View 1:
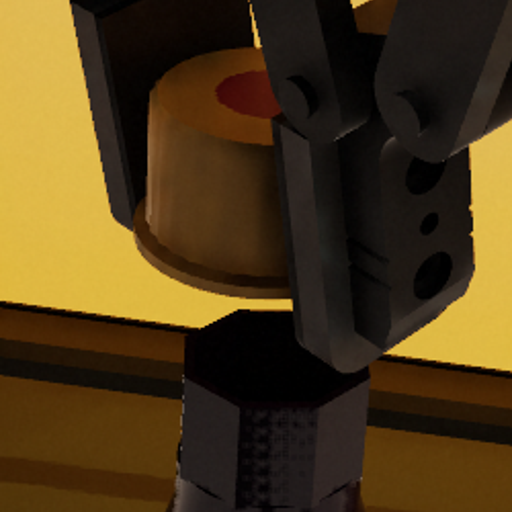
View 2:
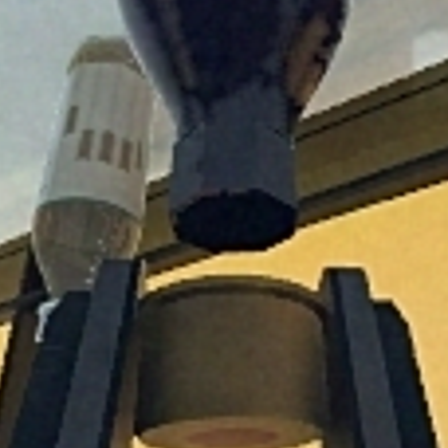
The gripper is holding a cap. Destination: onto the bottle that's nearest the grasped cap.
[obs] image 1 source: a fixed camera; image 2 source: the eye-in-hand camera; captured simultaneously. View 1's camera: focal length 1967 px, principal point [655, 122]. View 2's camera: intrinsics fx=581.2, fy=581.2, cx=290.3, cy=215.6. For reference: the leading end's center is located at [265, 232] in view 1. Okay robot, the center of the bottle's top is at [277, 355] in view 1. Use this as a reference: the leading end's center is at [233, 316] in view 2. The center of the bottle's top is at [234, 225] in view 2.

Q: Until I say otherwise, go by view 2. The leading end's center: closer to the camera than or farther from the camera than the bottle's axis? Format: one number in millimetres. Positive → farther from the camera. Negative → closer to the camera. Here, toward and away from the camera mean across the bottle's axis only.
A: -3.5
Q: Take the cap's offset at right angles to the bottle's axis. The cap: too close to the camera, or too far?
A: Too close
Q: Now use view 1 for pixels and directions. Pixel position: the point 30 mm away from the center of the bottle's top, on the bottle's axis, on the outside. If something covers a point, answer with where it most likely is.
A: [289, 159]
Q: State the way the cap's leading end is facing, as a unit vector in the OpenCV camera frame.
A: [-0.13, 0.89, 0.43]
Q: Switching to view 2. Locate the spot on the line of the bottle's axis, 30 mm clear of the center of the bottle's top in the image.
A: [232, 378]
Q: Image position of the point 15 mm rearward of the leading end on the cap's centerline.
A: [233, 405]
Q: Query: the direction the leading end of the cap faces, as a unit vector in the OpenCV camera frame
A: [-0.04, -0.85, 0.53]
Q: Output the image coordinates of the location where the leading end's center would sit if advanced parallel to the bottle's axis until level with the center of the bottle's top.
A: [235, 215]
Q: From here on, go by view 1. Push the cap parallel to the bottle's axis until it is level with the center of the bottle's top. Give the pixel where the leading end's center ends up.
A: [257, 365]
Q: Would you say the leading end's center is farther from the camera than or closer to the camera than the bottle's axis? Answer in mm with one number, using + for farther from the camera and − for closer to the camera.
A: -2.4
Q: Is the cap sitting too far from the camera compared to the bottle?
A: No
